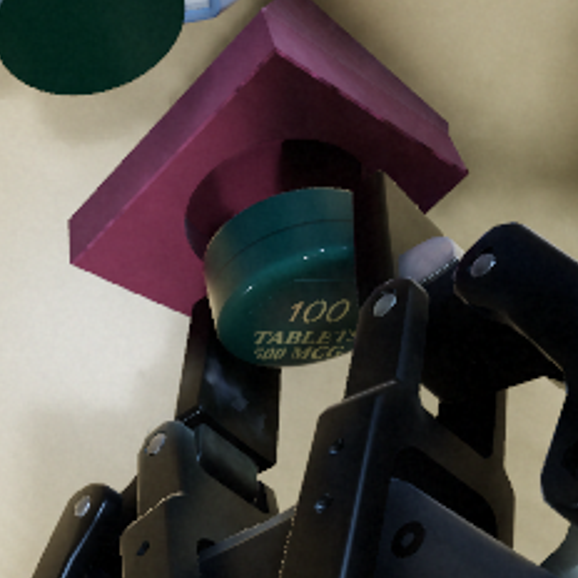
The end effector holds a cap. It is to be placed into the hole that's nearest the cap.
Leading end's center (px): [295, 249]
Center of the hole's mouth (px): [281, 214]
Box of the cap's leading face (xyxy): [201, 185, 385, 304]
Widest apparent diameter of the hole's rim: 194 px
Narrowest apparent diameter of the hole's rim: 138 px
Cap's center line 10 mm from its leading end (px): [307, 286]
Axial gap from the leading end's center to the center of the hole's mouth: 11.2 mm
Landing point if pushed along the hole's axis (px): [284, 213]
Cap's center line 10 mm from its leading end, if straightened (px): [305, 283]
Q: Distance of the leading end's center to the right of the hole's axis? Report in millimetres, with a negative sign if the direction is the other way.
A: 0.7
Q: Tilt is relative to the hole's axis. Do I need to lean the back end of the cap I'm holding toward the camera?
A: Yes.
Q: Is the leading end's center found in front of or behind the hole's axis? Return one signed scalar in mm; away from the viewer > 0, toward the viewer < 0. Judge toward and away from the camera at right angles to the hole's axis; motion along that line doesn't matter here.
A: -0.3
